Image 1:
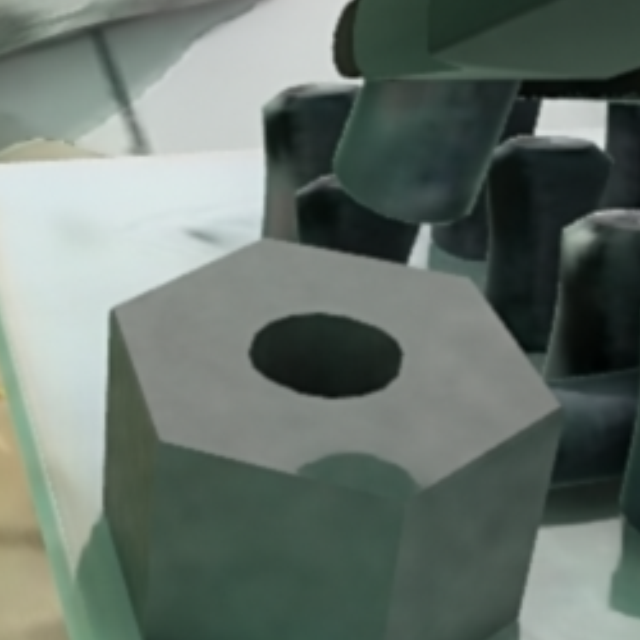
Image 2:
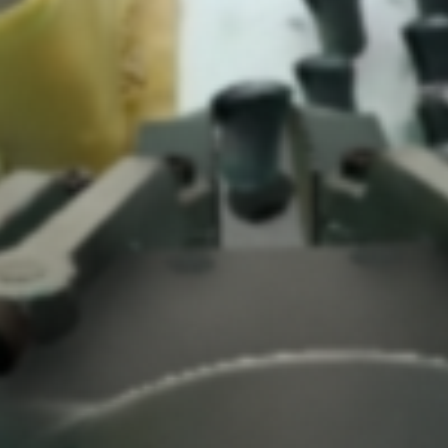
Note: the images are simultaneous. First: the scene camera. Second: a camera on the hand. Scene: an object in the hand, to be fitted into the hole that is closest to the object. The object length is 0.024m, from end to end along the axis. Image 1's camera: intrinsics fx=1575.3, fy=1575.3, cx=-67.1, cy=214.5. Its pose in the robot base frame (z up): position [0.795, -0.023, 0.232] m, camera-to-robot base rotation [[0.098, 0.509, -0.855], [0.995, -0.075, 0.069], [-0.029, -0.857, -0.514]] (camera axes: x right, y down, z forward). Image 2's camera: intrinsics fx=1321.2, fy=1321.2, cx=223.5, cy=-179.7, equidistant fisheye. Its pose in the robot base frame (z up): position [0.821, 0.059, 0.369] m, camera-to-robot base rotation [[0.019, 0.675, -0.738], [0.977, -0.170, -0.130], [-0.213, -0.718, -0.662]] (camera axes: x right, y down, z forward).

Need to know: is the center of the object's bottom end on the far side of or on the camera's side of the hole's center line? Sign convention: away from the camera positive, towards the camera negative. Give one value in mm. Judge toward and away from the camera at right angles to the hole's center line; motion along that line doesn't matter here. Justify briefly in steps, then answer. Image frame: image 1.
Image 1: leading end at (398, 191), hole at (325, 353)
Image 2: leading end at (249, 167), hole at (260, 194)
Let g be the gap along the axis, d the offset away from image 1's camera, and s the offset to the right in image 1
s ≈ 4.2 mm
In image 1 it looks 13.6 mm out along the axis: 0.82 g + 0.58 d - 0.01 s = 13.6
In image 2 it looks -0.1 mm across the axis (right is positive): 0.62 d + 0.79 s = -0.1
Solving: g = 20.5 mm, d = -5.5 mm
Answer: -5.5
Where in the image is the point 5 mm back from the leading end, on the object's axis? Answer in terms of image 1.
(419, 136)
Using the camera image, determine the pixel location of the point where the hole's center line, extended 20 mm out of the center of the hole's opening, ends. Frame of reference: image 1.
(349, 159)
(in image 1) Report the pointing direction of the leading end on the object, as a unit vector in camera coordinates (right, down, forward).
[-0.19, 0.85, 0.49]
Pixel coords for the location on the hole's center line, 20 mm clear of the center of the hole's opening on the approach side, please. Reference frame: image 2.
(239, 140)
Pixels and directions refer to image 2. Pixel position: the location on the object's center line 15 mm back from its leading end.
(250, 121)
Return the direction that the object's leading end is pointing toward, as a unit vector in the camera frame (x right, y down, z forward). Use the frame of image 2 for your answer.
[0.00, 0.74, 0.68]
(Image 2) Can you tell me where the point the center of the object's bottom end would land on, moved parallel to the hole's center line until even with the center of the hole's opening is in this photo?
(270, 222)
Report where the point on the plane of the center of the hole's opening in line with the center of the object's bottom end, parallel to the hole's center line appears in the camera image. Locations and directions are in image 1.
(369, 397)
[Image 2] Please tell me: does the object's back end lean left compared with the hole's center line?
No
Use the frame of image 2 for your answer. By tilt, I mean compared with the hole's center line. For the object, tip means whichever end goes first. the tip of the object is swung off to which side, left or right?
left
